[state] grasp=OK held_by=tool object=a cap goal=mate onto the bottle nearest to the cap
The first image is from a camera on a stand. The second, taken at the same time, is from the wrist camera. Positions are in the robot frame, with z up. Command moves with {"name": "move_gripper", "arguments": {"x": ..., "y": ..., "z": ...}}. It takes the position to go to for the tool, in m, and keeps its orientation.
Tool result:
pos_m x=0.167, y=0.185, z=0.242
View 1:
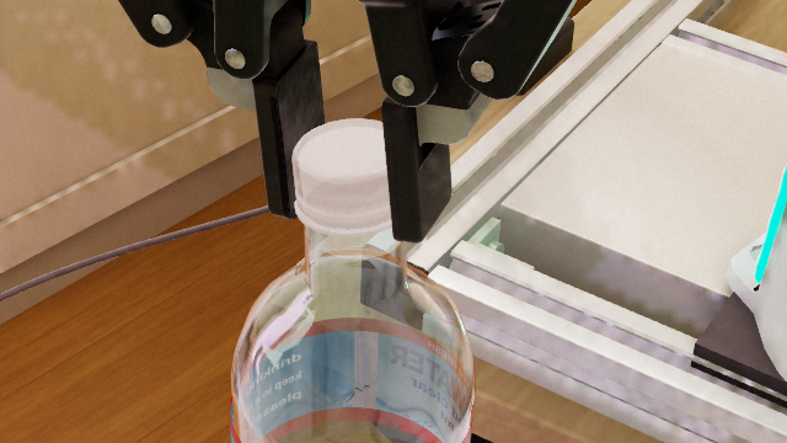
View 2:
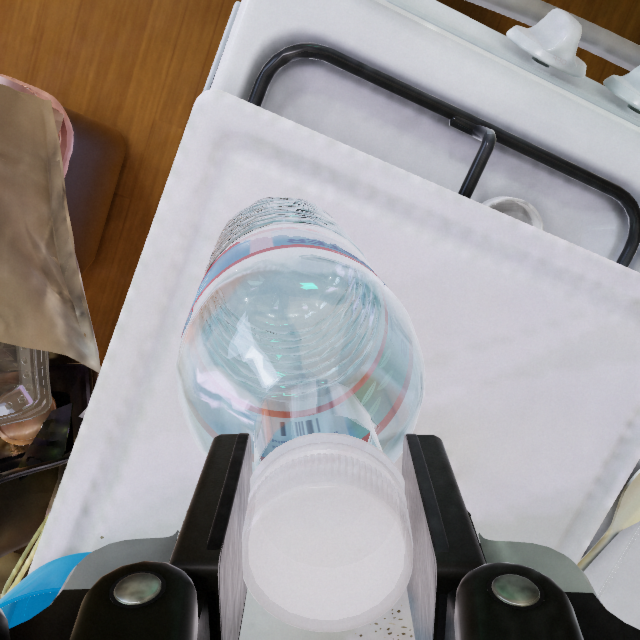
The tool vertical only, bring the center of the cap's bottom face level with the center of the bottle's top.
{"name": "move_gripper", "arguments": {"x": 0.167, "y": 0.185, "z": 0.233}}
